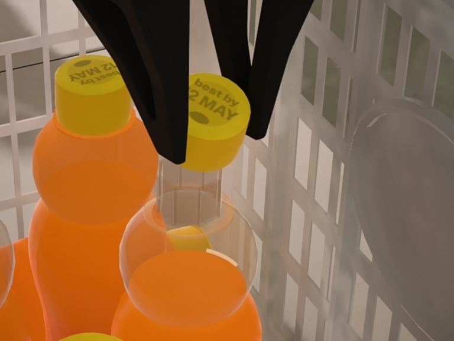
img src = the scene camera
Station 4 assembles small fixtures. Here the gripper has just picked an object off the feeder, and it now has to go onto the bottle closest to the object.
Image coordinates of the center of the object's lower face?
(199, 138)
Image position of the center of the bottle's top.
(189, 170)
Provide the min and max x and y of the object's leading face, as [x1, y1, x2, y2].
[158, 105, 239, 172]
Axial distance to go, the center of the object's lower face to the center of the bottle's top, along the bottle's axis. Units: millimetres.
8.1 mm
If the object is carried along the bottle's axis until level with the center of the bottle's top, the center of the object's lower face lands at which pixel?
(198, 158)
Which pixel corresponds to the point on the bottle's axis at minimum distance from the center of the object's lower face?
(190, 150)
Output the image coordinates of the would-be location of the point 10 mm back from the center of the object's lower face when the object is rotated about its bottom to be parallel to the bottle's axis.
(199, 112)
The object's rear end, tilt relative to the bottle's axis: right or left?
right
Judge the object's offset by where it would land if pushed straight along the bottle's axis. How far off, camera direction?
7.2 mm too far from the camera.
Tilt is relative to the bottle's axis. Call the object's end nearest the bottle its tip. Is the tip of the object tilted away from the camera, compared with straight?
Yes
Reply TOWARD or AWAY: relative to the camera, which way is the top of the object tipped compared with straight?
TOWARD
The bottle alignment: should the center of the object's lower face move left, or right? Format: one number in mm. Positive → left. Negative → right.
2.9
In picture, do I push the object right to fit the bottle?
No
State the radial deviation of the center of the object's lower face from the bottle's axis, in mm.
7.8 mm
